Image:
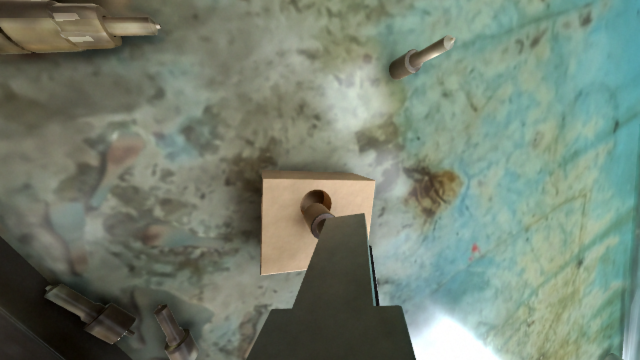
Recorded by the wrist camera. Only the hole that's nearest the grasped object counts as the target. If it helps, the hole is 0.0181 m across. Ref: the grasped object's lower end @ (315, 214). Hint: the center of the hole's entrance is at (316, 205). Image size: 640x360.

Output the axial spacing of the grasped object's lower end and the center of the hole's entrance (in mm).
0.3 mm
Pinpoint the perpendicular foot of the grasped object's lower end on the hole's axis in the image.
(316, 205)
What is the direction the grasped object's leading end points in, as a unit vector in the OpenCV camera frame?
[-0.29, -0.17, 0.94]
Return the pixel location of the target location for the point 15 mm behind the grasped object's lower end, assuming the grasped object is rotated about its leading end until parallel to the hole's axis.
(323, 225)
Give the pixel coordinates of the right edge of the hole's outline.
(331, 203)
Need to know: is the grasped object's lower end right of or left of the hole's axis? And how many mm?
left, 0.7 mm
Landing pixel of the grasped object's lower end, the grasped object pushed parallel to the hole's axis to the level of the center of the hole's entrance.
(315, 214)
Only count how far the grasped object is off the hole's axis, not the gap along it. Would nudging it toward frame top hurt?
No
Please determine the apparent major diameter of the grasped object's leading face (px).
25 px
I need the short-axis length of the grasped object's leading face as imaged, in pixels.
22 px
